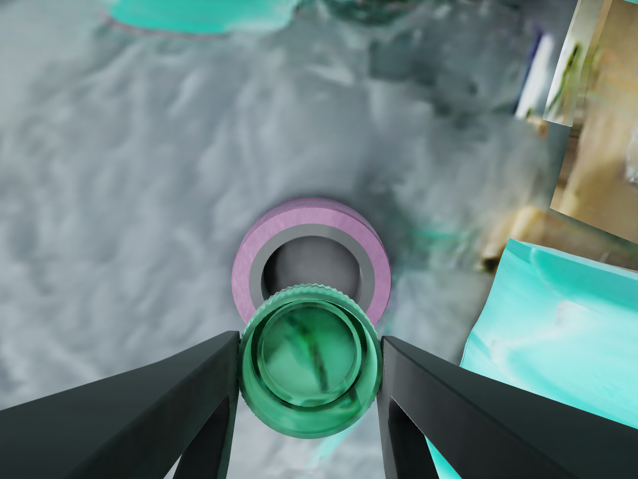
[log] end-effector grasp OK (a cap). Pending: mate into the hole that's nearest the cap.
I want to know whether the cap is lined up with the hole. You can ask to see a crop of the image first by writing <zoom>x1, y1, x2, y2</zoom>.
<zoom>200, 190, 470, 460</zoom>
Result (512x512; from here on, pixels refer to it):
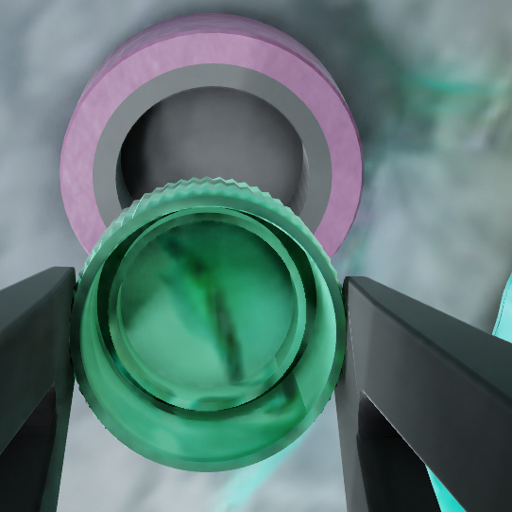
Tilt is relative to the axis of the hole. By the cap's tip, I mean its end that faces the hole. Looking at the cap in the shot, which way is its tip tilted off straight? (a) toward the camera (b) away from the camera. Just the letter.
b
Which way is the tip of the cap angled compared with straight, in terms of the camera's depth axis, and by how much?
Away from the camera, 16.3°
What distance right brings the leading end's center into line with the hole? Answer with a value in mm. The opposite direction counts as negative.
1.2
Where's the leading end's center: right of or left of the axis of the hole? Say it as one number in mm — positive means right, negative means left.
-1.2
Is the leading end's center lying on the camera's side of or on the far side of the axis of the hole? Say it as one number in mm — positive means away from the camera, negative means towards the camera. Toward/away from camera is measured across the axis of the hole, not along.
-1.3
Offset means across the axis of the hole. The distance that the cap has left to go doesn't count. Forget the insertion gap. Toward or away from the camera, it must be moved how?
Away from the camera
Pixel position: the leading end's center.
(207, 298)
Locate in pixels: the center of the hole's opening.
(212, 179)
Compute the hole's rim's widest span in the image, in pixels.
193 px
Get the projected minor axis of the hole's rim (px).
180 px
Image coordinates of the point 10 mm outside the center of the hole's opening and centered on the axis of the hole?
(213, 202)
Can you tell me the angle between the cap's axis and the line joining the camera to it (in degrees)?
13.0°
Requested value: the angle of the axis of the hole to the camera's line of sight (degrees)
22.0°
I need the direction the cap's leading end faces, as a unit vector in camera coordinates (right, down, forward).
[-0.03, -0.01, 1.00]
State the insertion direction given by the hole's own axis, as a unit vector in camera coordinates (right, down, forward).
[-0.03, -0.29, 0.96]
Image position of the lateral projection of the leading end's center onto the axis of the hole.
(216, 306)
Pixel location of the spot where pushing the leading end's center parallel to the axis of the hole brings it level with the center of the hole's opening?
(205, 172)
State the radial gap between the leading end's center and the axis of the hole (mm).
1.8 mm
